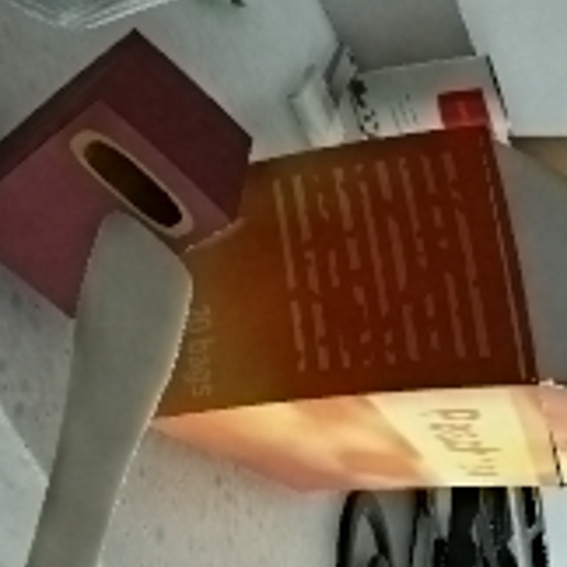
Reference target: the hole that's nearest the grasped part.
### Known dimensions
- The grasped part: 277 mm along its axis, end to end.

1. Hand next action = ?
Tilt the grasped part's back end 3° to the far side, pivoting on its leading end. Move the grasped part 6.8 mm left and 6.8 mm to the near side. Then push it straight in.
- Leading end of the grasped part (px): [150, 244]
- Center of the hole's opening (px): [133, 184]
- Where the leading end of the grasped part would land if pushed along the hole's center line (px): [158, 221]
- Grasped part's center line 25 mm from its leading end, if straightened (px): [125, 322]
